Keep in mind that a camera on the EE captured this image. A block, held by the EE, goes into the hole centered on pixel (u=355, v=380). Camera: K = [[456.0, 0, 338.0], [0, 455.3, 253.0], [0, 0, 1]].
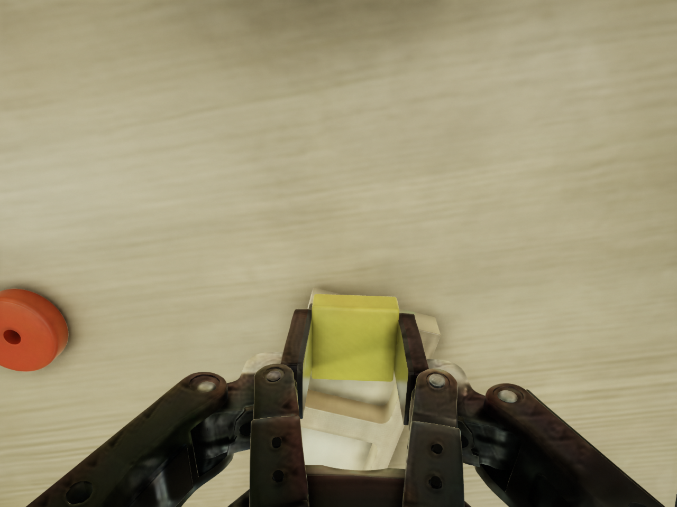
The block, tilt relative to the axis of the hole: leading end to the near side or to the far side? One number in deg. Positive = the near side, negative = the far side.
0
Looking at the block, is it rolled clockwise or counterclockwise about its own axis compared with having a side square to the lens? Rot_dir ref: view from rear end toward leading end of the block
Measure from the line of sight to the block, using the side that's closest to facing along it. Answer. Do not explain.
Clockwise
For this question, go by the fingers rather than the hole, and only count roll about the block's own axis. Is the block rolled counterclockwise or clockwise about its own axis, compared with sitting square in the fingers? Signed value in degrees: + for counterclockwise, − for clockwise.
-1
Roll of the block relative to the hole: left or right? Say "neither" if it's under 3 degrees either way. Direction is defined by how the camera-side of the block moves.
Left
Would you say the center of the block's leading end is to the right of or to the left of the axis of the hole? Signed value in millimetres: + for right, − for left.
-0.8
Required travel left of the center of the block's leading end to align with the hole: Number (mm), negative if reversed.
-0.8
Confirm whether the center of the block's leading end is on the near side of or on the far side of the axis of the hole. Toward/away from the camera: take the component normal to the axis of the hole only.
Near side
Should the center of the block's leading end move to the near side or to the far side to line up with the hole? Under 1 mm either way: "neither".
Far side
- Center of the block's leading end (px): x=353, y=330
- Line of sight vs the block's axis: 32 degrees
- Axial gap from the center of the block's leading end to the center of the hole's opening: 3.2 mm
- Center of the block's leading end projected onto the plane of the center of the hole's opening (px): x=353, y=326
